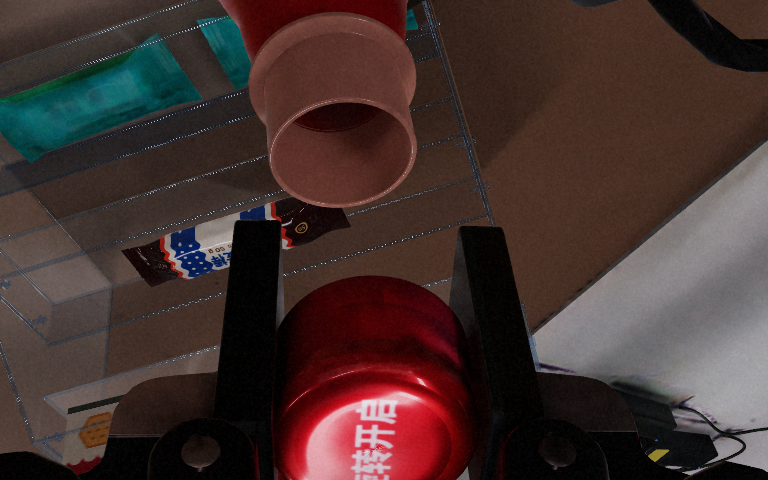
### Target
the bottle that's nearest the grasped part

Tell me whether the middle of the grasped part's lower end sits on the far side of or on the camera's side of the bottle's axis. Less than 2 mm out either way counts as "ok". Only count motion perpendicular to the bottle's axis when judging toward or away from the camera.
Far side

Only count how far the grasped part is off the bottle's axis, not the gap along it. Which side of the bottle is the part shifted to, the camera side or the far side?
The far side, 11 mm.

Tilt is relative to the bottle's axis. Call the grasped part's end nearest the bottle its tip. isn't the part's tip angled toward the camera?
no

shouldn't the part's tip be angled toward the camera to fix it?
yes

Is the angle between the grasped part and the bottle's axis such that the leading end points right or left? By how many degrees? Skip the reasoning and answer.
Right, 5 degrees

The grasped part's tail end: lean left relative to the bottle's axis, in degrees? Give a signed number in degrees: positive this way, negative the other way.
5

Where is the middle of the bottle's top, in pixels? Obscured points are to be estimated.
[343, 157]

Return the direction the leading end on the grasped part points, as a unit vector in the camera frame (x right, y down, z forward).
[-0.03, -0.55, 0.83]

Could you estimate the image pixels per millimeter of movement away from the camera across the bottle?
4.6

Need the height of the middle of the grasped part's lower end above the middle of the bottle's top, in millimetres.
30 mm

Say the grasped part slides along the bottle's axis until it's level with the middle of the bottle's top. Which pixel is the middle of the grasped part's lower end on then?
[347, 205]
